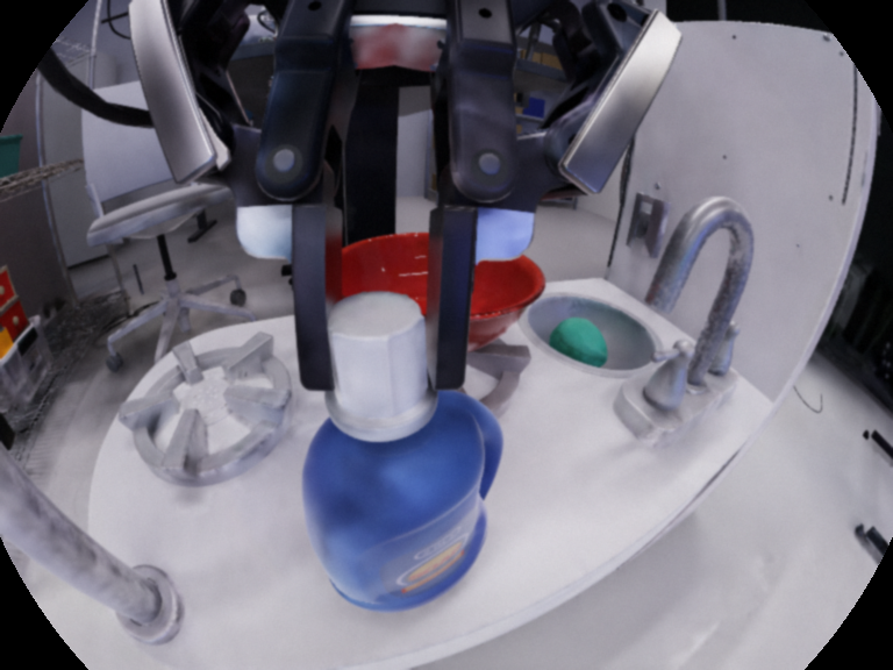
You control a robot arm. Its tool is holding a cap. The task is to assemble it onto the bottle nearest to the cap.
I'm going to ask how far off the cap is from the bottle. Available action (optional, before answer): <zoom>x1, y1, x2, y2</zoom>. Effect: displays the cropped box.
<zoom>270, 280, 510, 520</zoom>
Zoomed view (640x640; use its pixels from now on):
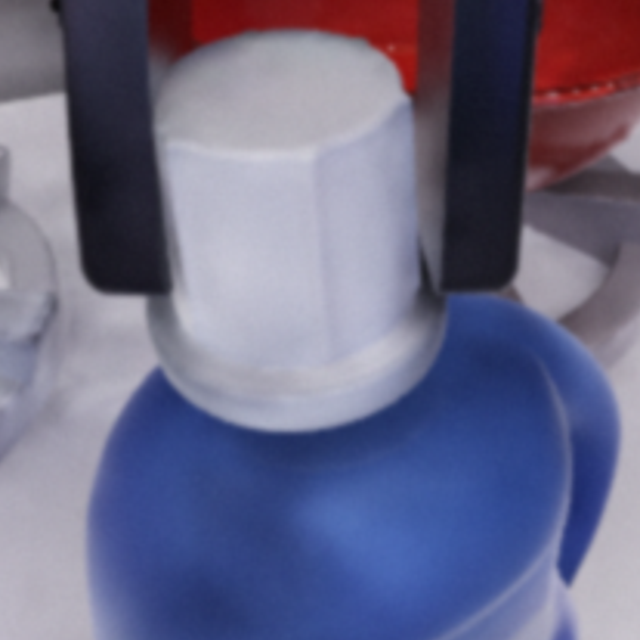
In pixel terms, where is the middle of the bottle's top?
x=324, y=366
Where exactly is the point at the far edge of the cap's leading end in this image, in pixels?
x=293, y=229
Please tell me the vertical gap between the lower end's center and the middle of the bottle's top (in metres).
0.0044 m
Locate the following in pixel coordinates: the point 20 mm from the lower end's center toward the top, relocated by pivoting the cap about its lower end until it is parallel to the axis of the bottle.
x=284, y=126
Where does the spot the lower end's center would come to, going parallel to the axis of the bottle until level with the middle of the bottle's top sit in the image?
x=302, y=354
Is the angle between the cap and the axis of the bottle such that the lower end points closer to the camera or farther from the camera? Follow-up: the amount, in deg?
0 degrees
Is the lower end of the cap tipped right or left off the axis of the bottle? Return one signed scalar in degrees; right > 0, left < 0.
1
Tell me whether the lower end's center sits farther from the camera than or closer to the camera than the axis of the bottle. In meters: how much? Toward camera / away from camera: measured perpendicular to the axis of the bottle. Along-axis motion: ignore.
Farther, 0.0016 m
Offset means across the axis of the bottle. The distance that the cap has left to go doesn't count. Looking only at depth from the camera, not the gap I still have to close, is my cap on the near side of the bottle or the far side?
It's on the far side.
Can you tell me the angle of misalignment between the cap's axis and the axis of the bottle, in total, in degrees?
1 degree
